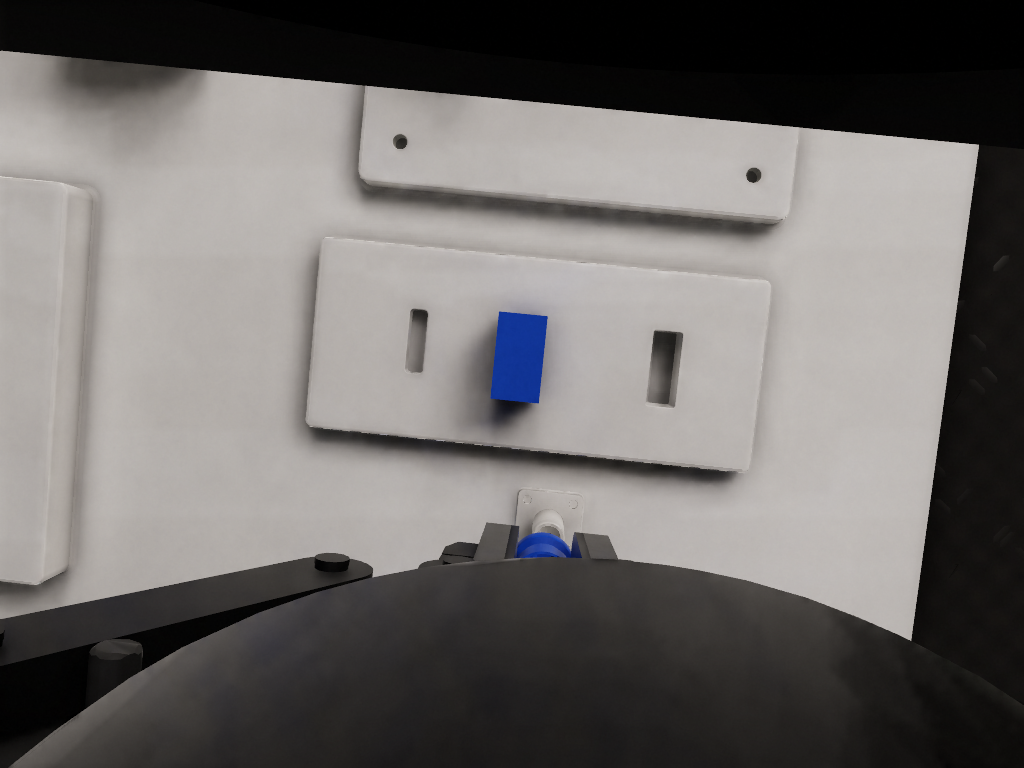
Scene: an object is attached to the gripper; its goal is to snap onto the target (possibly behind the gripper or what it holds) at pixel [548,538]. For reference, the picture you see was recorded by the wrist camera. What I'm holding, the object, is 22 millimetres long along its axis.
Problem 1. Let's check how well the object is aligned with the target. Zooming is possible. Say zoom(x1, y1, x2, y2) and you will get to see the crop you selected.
zoom(480, 460, 630, 610)
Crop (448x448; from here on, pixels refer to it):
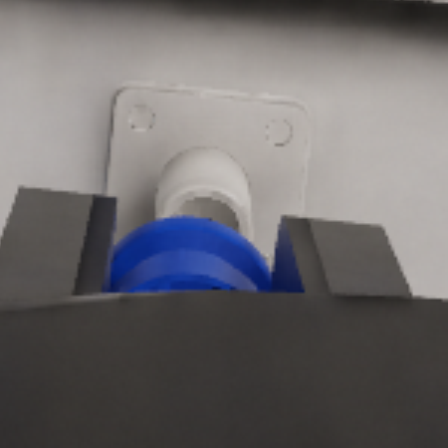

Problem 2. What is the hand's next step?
Move the object 0.0016 m right and 0.0028 m down in the image. Then push it straight on.

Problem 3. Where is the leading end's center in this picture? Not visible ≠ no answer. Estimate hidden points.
(184, 309)

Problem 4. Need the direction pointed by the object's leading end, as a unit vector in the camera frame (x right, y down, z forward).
[0.03, -0.06, 1.00]

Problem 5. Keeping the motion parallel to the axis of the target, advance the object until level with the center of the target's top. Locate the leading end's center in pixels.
(185, 201)
